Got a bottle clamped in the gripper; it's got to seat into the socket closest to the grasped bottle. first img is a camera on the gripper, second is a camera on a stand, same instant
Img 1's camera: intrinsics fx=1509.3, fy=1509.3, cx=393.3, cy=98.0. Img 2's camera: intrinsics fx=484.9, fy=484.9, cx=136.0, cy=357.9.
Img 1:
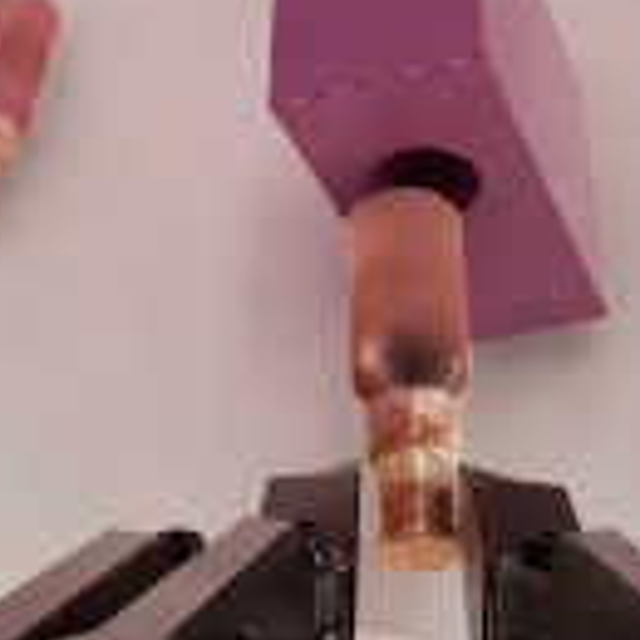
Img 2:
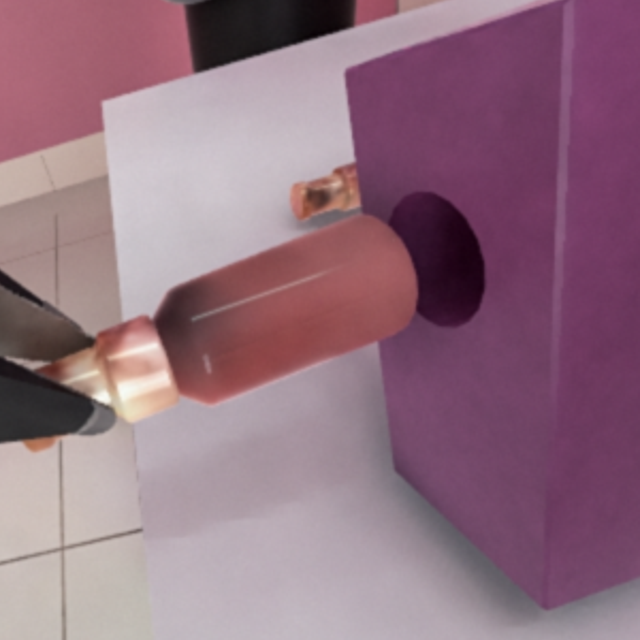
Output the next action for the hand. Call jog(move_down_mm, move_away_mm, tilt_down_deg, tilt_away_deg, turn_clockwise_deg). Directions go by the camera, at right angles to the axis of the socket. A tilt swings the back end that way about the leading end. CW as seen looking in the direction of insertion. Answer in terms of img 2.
jog(1.1, -3.6, -1, 0, 0)
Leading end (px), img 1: (403, 216)
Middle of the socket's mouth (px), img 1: (423, 185)
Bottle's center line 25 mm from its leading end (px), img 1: (409, 347)
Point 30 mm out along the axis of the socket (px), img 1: (427, 339)
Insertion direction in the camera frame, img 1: [-0.01, -0.76, 0.65]
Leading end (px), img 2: (381, 271)
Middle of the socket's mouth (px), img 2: (430, 261)
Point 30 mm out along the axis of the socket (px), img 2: (233, 332)
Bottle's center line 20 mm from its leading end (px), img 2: (258, 319)
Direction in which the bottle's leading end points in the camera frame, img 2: [0.93, -0.36, 0.01]
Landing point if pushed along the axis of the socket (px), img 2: (413, 259)
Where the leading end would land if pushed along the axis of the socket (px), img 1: (403, 192)
